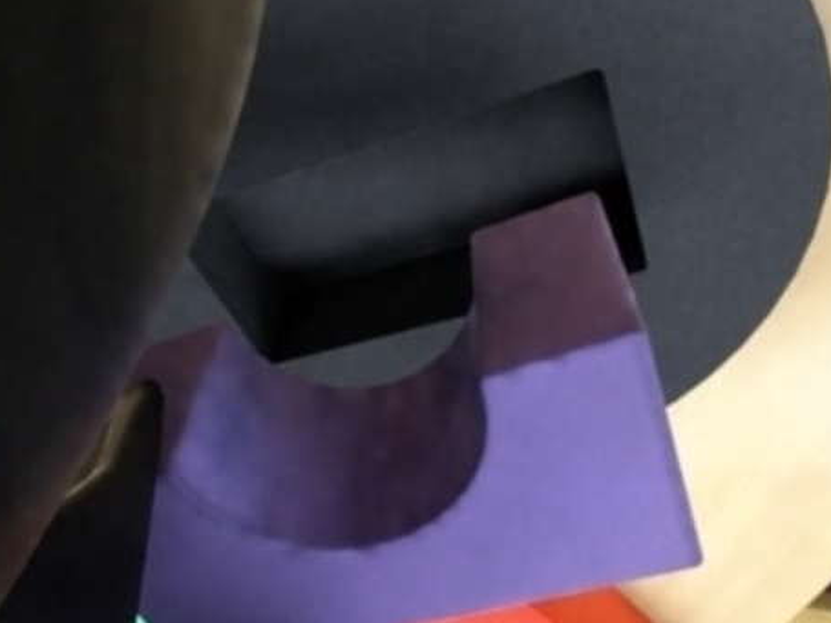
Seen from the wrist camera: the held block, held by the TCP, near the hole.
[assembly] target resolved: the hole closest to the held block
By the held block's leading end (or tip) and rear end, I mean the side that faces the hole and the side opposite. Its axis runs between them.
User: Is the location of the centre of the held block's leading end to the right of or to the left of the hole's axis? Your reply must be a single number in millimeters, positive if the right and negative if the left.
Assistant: -0.6
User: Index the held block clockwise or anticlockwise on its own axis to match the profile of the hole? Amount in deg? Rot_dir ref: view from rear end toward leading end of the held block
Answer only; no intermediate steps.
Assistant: 0°
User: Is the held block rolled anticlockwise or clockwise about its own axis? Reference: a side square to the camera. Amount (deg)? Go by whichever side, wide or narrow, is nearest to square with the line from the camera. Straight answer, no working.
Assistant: 27° anticlockwise
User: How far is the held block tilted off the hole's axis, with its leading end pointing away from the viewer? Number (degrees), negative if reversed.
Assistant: +13
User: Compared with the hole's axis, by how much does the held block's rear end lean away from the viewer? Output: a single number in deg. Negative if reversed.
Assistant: -13
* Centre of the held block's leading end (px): (387, 373)
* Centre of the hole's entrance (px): (403, 244)
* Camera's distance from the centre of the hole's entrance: 16.0 cm
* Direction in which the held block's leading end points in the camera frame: [0.08, -0.62, 0.78]
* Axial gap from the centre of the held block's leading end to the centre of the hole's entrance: 32.4 mm
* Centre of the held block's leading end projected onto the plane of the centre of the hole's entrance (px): (400, 244)
